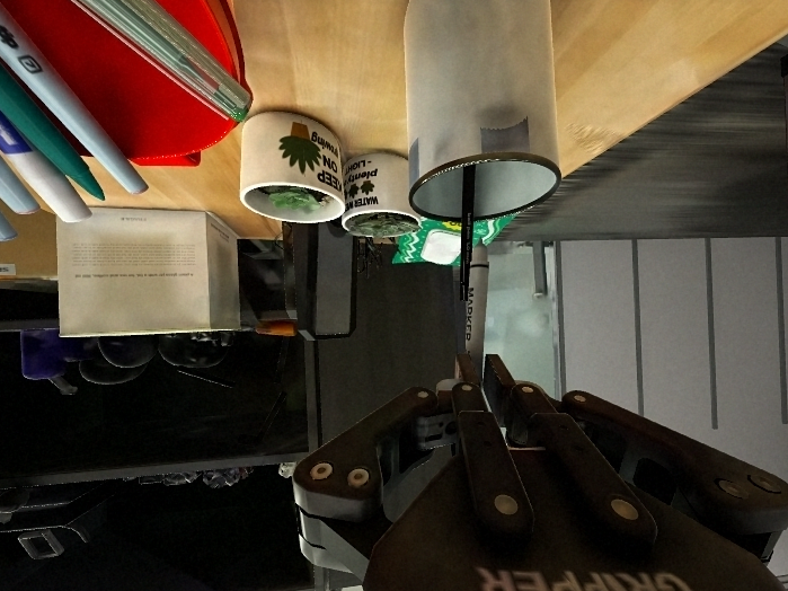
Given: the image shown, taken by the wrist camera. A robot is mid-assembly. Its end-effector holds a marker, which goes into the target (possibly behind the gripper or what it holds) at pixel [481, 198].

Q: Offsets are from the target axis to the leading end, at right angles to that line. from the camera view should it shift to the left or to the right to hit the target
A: to the right

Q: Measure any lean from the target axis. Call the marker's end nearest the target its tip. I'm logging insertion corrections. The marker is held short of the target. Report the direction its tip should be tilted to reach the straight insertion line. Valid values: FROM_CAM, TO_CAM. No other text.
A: TO_CAM

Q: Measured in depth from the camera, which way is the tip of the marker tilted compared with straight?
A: Away from the camera

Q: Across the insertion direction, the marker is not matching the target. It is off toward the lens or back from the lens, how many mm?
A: Back from the lens, 17.0 mm.

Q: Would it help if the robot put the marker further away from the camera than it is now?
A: No

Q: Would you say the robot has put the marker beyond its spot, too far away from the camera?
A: Yes

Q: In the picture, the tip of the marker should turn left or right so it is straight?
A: left

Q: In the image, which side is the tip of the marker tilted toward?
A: Right
